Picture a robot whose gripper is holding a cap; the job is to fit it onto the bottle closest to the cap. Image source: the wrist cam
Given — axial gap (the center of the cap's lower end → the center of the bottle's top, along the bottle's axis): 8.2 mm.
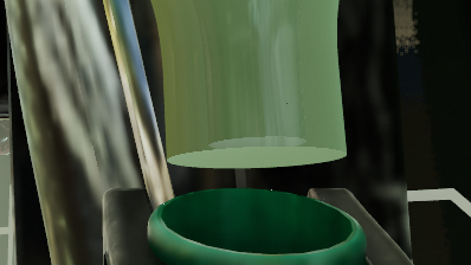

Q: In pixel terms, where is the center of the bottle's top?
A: x=255, y=158
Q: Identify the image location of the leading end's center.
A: x=255, y=218
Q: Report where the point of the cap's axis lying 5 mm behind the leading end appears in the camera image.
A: x=254, y=251
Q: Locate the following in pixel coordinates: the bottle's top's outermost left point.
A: x=166, y=161
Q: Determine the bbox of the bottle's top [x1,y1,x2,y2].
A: [166, 146, 346, 168]
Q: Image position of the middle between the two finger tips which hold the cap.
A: x=221, y=240
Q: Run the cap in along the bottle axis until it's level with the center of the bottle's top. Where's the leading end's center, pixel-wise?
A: x=251, y=162
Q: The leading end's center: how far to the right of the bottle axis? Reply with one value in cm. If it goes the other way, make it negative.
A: -0.06
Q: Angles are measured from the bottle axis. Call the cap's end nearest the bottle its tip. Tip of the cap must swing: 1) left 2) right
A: 1
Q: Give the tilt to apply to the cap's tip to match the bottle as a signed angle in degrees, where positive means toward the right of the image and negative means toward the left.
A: -5°
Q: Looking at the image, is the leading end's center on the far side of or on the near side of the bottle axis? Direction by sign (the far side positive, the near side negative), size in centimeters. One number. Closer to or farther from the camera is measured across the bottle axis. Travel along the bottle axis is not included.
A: 0.50
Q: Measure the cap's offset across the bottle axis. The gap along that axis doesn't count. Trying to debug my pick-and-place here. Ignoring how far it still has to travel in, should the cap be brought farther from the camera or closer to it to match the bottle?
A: Closer
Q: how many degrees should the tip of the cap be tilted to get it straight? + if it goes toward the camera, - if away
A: -23°
